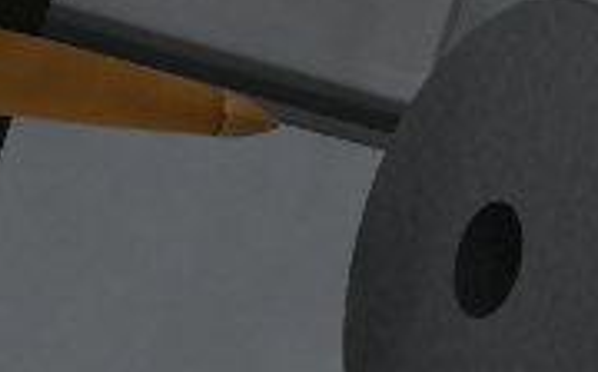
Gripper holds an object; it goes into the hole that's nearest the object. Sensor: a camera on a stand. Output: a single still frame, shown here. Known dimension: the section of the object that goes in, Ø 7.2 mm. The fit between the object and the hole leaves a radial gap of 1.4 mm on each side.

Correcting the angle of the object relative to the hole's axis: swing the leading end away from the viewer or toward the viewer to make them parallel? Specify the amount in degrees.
3° toward

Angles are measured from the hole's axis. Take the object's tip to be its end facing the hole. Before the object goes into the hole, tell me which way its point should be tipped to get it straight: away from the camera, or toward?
Toward

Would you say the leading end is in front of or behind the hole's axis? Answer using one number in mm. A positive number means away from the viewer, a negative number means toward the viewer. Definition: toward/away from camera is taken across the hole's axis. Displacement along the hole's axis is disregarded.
6

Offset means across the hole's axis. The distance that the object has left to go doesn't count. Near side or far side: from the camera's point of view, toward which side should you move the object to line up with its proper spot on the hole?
Near side

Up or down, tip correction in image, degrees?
Down 5°

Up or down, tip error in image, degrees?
Up 5°
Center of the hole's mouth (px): [487, 259]
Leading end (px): [281, 125]
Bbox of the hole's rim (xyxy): [453, 201, 523, 318]
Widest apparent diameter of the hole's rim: 120 px
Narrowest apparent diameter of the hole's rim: 65 px
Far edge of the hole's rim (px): [457, 250]
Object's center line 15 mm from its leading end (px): [121, 95]
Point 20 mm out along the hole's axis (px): [283, 202]
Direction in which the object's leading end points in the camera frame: [0.88, 0.20, 0.43]
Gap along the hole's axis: 19 mm
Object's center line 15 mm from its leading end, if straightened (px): [121, 78]
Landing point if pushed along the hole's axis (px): [472, 181]
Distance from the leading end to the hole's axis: 8 mm
